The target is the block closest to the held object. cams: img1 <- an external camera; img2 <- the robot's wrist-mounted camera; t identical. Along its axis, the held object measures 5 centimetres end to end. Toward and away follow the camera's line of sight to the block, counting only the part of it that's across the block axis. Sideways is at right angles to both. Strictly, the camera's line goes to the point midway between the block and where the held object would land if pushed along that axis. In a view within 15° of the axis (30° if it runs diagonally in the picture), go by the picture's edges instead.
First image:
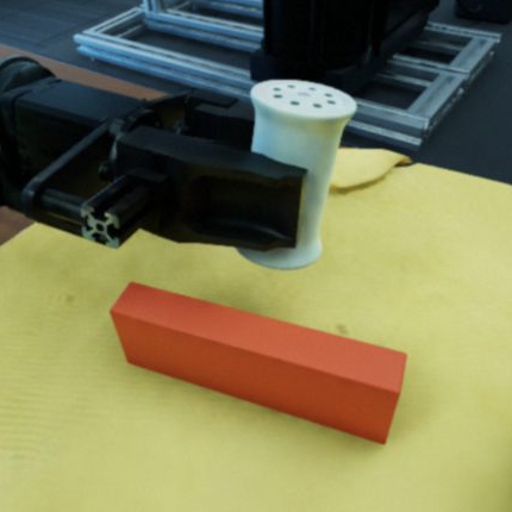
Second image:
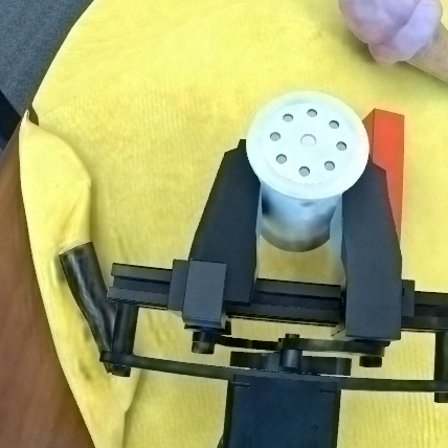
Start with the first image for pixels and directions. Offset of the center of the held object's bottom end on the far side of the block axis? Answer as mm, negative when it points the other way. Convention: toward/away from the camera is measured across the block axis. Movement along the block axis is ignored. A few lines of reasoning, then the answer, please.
The first image: leading end at (276, 244), block at (248, 330)
The second image: leading end at (296, 210), block at (385, 218)
Let g be the gap along the axis, d the offset away from the first image's camera, and s the offset to the right in the first image
s ≈ 9.5 mm
In the first image it looks 27.4 mm out along the axis: 0.62 g + 0.78 d - 0.04 s = 27.4
In the second image it looks -25.9 mm out along the axis: 0.46 g - 0.88 d + 0.15 s = -25.9
Solving: g = 3.5 mm, d = 32.9 mm
Final answer: 32.9

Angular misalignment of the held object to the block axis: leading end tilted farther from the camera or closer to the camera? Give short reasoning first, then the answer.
If it were straight, the held object would be seen about 48° from end-on
It's seen about 57° from end-on
Its tail end leans 57 - 48 = 9° farther from the camera, so its leading end points closer to the camera
Final answer: closer

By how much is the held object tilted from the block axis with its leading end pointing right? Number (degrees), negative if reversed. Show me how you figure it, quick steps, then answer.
Leading end at (276, 244)
30 mm back along its center line: (291, 161)
If it were straight, that would be at (275, 167)
The difference has a component of 16.7 px right
At about 3.42 px/mm, that's 16.7 / 3.42 = 4.9 mm
Its tail end leans asin(4.9 / 30) = 9° that way, so its leading end points left
Final answer: -9
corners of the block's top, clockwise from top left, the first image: (129, 279), (408, 352), (400, 394), (107, 310)
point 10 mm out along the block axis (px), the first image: (246, 307)
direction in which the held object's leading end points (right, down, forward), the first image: [-0.10, 0.82, 0.57]
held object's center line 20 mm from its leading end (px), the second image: (300, 187)
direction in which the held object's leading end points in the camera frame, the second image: [-0.05, 0.29, 0.96]
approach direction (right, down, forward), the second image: [-0.22, 0.16, 0.96]
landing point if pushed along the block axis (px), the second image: (294, 212)
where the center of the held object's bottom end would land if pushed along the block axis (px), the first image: (276, 251)

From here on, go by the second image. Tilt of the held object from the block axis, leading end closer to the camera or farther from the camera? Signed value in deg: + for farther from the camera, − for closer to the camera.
5

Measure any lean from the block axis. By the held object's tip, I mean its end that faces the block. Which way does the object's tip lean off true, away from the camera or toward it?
Away
